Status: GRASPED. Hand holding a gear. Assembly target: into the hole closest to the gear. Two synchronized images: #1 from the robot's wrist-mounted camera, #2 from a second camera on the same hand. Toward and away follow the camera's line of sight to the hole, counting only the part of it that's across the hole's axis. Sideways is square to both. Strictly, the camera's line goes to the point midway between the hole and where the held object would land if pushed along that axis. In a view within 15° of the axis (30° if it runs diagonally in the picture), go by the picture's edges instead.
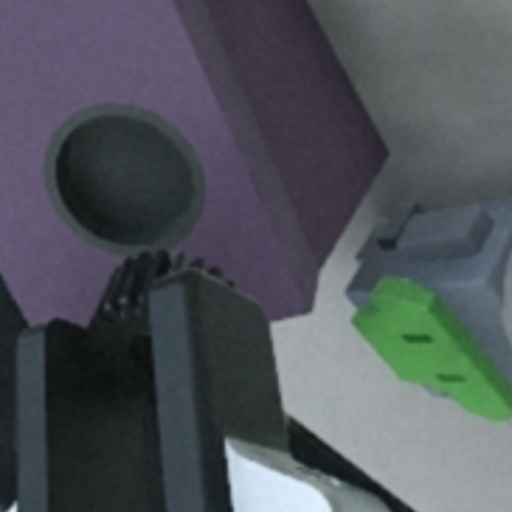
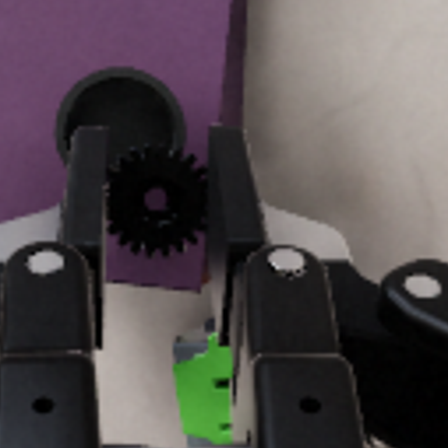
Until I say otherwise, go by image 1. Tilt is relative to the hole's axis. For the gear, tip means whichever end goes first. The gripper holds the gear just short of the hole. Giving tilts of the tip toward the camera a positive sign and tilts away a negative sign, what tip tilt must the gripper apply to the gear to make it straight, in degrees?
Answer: -6°
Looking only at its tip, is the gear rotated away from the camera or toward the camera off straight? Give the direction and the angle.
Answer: Toward the camera, 6°
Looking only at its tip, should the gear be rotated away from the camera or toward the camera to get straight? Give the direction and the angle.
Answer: Away from the camera, 6°
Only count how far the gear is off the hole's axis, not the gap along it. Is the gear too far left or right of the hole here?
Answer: right
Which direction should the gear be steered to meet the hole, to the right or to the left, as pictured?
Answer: It should be steered to the left.
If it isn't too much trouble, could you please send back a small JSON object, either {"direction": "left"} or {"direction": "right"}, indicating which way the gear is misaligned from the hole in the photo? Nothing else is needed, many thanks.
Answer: {"direction": "right"}
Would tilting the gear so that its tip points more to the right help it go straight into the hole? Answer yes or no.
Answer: yes
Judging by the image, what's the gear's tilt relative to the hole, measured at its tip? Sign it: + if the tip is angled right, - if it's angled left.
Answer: -4°
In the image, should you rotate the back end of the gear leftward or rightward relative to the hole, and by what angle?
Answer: Leftward, 4°
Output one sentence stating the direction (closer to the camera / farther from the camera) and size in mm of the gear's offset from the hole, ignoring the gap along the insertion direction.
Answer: The gear is 4 mm farther from the camera.
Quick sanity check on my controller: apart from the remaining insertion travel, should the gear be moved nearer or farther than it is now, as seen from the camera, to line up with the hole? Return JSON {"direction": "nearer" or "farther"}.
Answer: {"direction": "nearer"}
